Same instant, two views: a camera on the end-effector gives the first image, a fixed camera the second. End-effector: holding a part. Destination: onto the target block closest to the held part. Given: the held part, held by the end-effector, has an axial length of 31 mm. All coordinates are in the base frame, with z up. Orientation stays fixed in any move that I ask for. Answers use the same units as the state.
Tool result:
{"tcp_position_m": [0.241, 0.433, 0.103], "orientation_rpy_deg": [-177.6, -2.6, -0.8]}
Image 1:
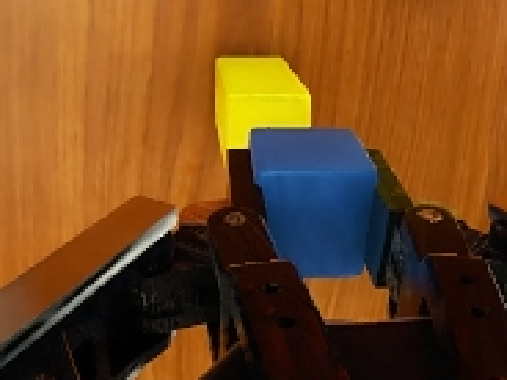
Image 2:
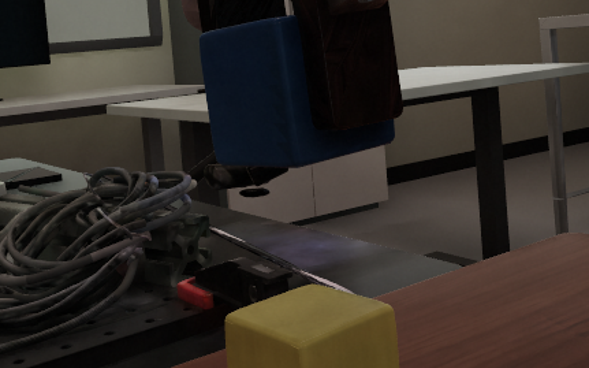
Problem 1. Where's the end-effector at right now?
[0.241, 0.433, 0.103]

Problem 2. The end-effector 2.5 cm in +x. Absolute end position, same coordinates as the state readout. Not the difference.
[0.266, 0.433, 0.103]
